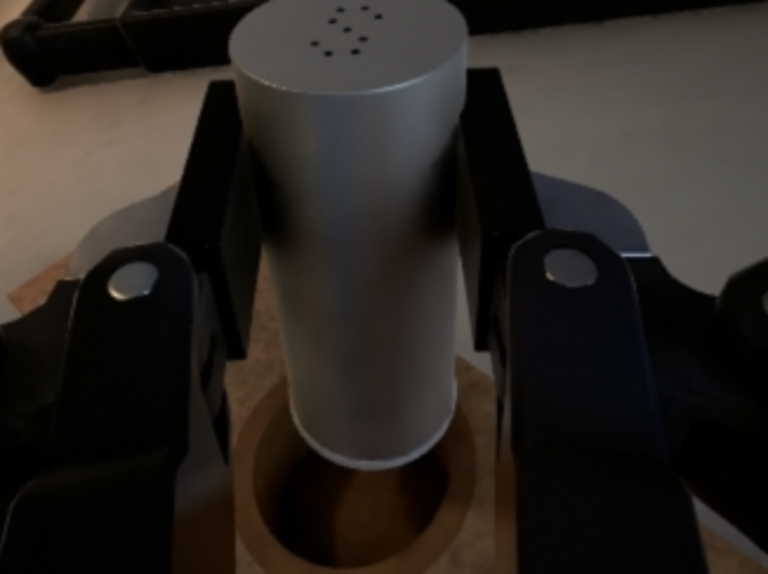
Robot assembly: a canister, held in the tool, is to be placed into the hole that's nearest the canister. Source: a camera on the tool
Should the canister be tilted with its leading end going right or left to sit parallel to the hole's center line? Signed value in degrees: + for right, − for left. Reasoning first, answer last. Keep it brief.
Leading end at x=372, y=390
50 mm back along its center line: x=358, y=199
If it were straight, that would be at x=330, y=208
The difference has a component of 29.5 px right
At about 6.36 px/mm, that's 29.5 / 6.36 = 4.6 mm
Its tail end leans asin(4.6 / 50) = 5° that way, so its leading end points left
Answer: +5
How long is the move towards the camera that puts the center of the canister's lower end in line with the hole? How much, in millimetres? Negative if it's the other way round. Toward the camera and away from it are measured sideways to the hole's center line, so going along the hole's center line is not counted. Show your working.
Leading end at x=372, y=390, hole at x=350, y=458
Gap along the axis ≈ 7.1 mm
Pushed straight in, it lands at x=376, y=409
Its miss has a component of 39.1 px away from the camera
Scale that way ≈ 4.72 px/mm
Offset = 39.1 / 4.72 = 8.3 mm
Answer: +8.3
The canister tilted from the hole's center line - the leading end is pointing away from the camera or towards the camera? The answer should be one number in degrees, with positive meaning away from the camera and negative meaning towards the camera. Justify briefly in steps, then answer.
If it were straight, the canister would be seen about 33° from end-on
It's seen about 34° from end-on
Its tail end leans 34 - 33 = 1° away from the camera, so its leading end points towards the camera
Answer: -1
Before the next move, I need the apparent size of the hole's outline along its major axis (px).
206 px
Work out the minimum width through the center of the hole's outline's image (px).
190 px
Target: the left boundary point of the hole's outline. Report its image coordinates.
x=252, y=487
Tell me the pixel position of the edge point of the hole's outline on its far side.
x=330, y=374
